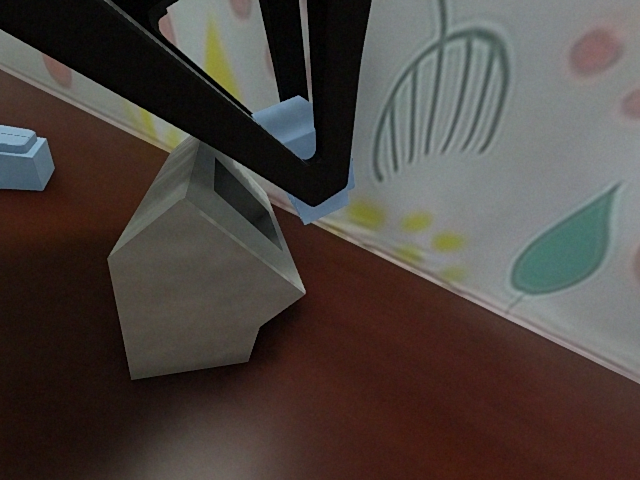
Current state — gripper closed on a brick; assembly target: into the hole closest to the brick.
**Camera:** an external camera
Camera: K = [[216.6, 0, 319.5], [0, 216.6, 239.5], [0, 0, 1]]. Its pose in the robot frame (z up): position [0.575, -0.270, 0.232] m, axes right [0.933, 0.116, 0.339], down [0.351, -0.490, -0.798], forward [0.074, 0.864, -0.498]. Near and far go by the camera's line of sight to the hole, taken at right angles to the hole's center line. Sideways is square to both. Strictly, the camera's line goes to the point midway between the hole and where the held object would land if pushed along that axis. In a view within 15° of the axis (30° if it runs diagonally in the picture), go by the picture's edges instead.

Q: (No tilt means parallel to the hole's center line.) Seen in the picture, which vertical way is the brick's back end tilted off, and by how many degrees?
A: Down, 13°

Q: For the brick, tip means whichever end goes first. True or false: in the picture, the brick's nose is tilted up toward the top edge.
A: True

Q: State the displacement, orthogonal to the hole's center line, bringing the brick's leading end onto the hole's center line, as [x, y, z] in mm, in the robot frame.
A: [2.0, 1.0, -1.8]
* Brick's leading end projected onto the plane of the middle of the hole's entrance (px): (243, 198)
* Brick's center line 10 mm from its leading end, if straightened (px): (299, 154)
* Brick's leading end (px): (278, 171)

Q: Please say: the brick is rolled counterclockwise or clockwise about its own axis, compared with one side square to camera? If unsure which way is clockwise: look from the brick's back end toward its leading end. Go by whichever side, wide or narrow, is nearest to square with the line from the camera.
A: Counterclockwise

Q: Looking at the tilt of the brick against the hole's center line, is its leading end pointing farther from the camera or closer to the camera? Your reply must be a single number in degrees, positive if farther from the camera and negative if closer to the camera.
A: -7

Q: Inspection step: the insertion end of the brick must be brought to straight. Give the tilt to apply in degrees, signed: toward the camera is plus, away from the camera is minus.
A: -7°
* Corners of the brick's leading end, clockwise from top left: (250, 114), (273, 146), (305, 226), (281, 185)

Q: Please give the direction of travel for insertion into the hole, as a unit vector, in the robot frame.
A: [-0.53, -0.32, -0.78]
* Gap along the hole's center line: 16.7 mm
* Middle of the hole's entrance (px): (248, 203)

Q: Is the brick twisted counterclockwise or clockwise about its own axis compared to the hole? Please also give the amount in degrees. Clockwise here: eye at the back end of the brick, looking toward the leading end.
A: 8° counterclockwise

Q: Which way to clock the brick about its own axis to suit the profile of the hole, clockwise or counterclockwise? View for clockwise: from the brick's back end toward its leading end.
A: Clockwise

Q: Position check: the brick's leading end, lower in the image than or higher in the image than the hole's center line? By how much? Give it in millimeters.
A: 2.7 mm higher

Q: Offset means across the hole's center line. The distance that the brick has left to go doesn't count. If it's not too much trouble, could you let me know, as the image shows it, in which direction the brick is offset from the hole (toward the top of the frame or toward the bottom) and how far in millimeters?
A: Toward the top of the frame, 2.7 mm
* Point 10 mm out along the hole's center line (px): (269, 187)
